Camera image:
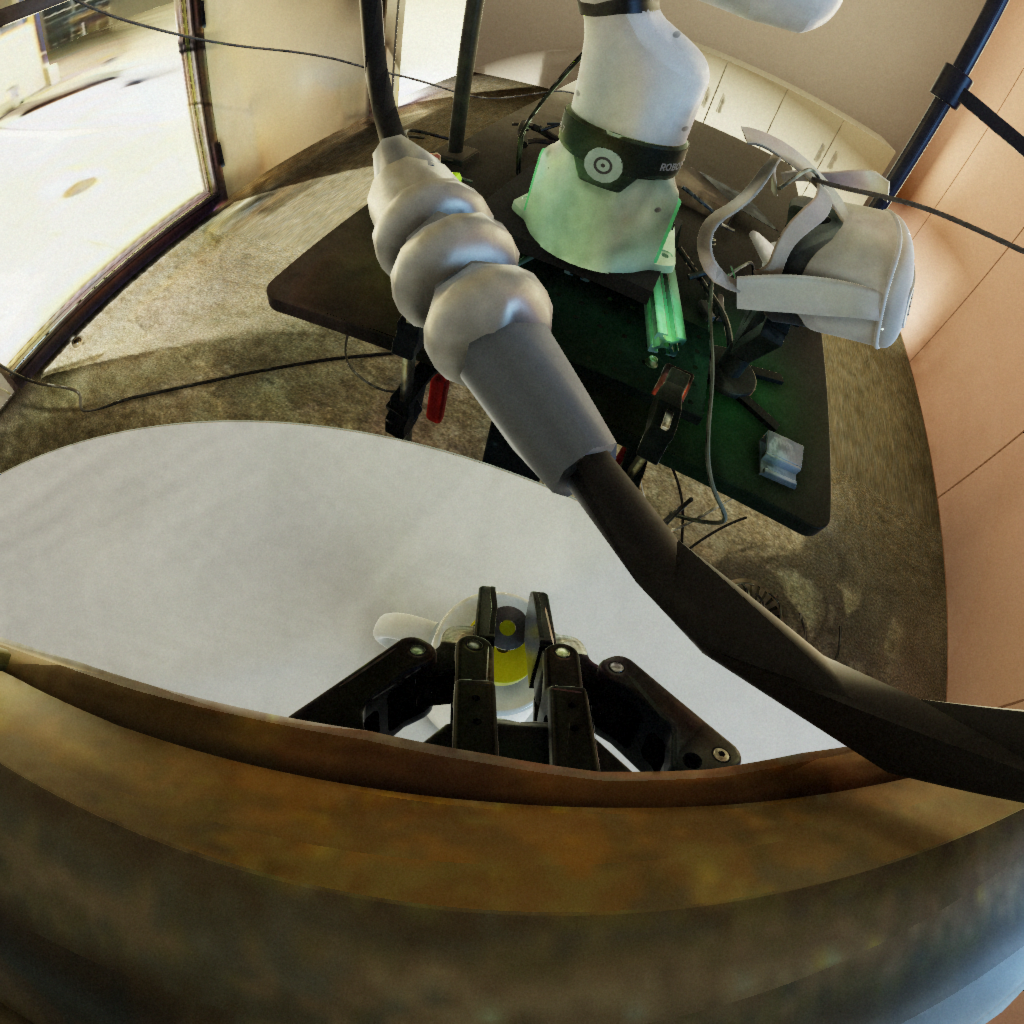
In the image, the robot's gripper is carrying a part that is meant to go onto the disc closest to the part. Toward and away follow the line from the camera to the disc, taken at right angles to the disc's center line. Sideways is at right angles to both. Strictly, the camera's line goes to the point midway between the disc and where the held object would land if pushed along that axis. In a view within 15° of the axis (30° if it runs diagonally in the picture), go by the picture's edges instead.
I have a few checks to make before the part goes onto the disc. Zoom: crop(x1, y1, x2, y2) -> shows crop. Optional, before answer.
crop(430, 570, 570, 710)
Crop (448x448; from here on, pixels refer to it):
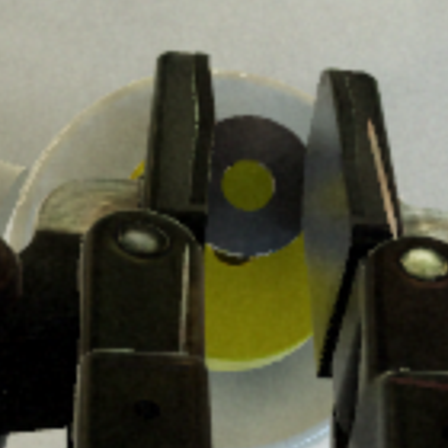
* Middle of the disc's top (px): (235, 240)
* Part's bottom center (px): (246, 187)
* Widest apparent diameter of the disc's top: 246 px
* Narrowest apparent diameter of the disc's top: 234 px
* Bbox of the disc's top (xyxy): [112, 122, 355, 360]
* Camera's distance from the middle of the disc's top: 24.4 cm
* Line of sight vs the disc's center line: 15°
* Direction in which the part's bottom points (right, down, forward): [-0.12, 0.40, 0.91]
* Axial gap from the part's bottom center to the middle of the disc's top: 24.1 mm
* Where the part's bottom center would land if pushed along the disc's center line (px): (222, 228)
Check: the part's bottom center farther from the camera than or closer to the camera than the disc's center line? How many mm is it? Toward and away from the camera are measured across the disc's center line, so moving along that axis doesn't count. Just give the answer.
Farther, 0.5 mm
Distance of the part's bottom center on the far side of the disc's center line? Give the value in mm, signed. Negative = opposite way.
+0.5
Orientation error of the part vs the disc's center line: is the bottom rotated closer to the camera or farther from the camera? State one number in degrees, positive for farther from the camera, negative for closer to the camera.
+4
